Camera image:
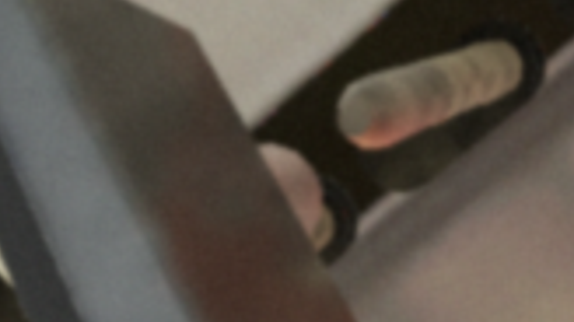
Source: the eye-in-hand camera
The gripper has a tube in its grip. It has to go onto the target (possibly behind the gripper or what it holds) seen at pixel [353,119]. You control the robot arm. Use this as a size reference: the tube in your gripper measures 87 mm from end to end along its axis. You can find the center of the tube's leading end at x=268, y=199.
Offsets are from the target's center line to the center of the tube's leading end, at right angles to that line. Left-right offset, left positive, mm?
7 mm
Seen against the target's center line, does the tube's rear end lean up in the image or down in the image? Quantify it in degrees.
Can't tell exactly from this view: somewhere between 32.0° up and 5.0° down. I'd look again from closer, or from another side.
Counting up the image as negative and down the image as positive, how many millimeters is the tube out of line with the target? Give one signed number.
+8 mm
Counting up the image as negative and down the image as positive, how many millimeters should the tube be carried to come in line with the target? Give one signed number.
-8 mm
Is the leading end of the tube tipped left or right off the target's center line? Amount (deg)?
Hard to tell from this view: probably between 9.0° left and 29.0° right. A closer look or another angle would help.
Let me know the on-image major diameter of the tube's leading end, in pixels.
111 px
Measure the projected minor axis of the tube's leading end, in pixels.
105 px
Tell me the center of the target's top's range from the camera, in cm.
18.5 cm
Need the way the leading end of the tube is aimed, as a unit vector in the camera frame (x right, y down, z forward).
[0.25, -0.10, 0.96]
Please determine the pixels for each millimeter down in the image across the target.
8.7
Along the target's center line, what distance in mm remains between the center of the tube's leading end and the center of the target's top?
Hard to tell from nearly end-on: probably 9 to 28 mm. A look from the side would settle it.
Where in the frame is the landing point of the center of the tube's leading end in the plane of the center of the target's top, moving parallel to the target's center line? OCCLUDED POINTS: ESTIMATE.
x=295, y=185
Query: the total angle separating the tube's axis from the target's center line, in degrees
0.9°
